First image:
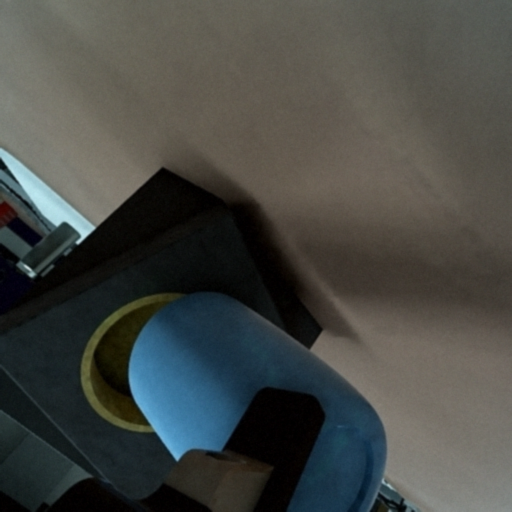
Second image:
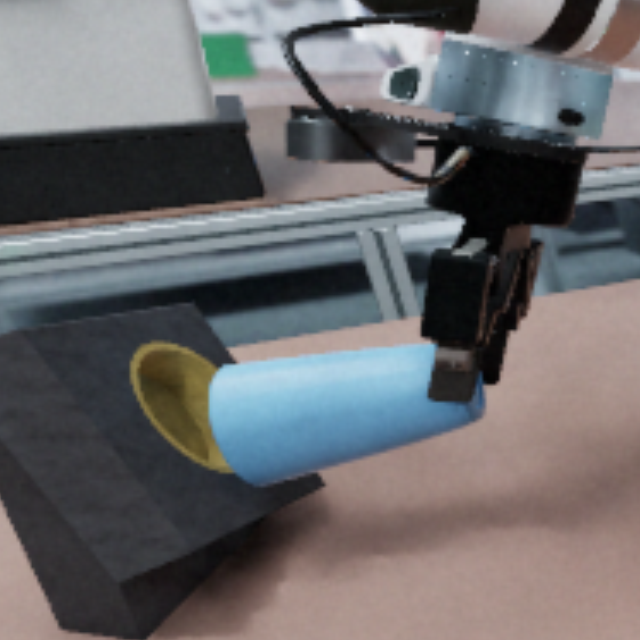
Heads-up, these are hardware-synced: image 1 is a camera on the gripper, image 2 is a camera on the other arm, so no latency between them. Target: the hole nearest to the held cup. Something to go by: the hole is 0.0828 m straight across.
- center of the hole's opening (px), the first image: [166, 365]
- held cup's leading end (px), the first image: [200, 359]
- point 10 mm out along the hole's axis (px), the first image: [168, 375]
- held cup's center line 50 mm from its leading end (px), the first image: [241, 398]
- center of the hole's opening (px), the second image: [200, 408]
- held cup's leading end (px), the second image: [246, 426]
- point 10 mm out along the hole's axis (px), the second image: [221, 400]
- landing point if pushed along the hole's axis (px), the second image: [220, 435]
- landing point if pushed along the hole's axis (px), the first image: [196, 348]
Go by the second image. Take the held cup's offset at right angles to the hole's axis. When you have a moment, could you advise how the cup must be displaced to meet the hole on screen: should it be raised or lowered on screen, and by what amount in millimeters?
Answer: Raised, 20 mm
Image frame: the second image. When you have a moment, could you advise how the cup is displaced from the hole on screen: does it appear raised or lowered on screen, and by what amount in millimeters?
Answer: Lowered, 20 mm
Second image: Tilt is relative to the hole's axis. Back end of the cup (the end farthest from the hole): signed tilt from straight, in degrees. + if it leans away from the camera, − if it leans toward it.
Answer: 3°
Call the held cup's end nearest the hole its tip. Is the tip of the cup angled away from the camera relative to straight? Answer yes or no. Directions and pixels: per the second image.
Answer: no
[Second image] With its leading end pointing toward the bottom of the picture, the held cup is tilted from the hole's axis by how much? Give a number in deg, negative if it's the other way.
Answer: -14
